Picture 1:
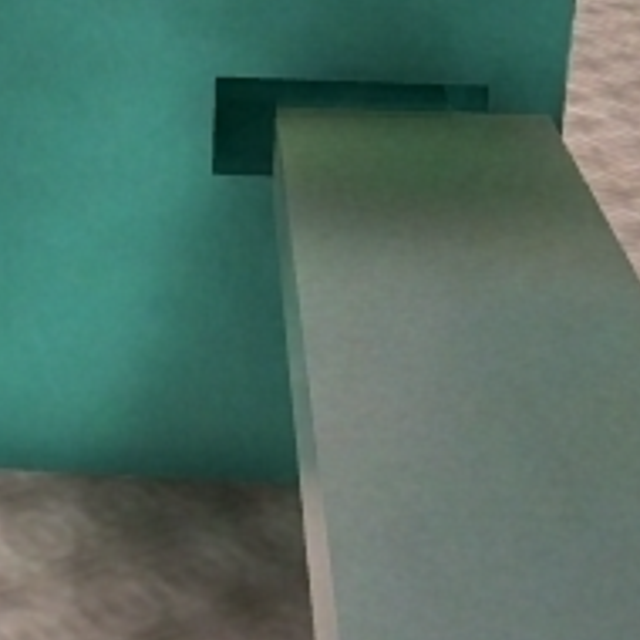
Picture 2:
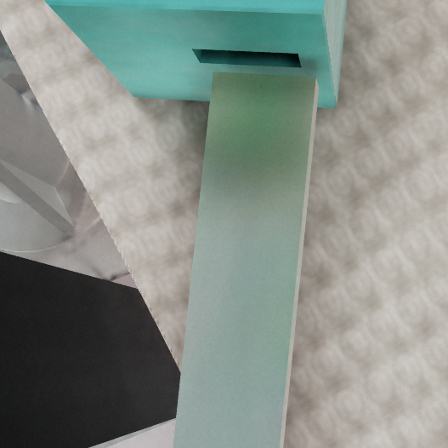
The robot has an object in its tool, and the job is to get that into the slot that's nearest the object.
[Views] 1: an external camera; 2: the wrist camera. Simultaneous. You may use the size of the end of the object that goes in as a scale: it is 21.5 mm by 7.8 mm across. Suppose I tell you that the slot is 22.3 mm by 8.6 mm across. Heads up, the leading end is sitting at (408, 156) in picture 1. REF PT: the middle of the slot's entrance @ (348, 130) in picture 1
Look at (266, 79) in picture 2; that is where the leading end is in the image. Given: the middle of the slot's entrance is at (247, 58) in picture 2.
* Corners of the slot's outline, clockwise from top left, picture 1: (215, 76), (490, 85), (481, 184), (211, 174)
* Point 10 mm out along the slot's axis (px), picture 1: (357, 173)
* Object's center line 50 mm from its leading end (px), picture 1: (511, 485)
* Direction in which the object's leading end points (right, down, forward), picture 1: [0.07, -0.32, 0.94]
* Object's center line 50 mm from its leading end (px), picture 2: (242, 317)
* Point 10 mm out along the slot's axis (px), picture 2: (242, 104)
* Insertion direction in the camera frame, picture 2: [0.11, -0.99, 0.11]
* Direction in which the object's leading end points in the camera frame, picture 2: [0.11, -0.99, 0.10]
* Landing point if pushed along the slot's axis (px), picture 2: (268, 60)
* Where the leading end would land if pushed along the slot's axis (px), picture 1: (403, 138)
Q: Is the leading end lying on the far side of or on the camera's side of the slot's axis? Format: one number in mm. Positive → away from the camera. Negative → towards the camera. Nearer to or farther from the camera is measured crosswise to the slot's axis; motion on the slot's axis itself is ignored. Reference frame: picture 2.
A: 0
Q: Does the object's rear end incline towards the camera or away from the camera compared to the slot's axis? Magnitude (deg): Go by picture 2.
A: 0°
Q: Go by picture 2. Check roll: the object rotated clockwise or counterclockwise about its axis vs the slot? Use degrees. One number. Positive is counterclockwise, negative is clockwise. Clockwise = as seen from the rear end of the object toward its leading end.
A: 0
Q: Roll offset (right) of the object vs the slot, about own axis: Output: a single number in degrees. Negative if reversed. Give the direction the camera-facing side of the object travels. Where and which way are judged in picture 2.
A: 0
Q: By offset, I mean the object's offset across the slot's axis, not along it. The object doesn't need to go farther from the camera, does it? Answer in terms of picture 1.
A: No, it doesn't.
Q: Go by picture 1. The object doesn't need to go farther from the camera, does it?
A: No, it doesn't.
